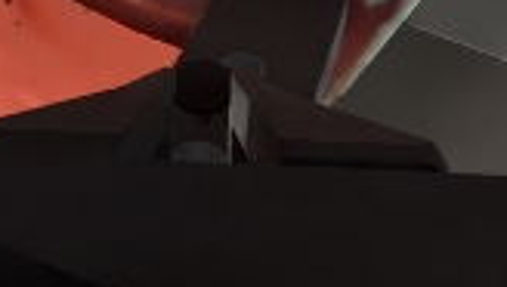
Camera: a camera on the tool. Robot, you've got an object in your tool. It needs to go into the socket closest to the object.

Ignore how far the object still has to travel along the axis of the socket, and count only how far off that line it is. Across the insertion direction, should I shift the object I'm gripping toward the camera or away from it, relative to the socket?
I should shift it away from the camera.
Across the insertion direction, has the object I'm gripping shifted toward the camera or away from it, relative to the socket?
It has shifted toward the camera.
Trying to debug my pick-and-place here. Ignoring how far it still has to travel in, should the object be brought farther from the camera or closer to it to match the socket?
Farther
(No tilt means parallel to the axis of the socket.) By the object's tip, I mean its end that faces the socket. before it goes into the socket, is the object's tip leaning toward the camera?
no
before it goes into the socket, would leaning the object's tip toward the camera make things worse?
no
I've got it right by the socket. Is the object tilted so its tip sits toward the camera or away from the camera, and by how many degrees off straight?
Tip away from the camera, 12°
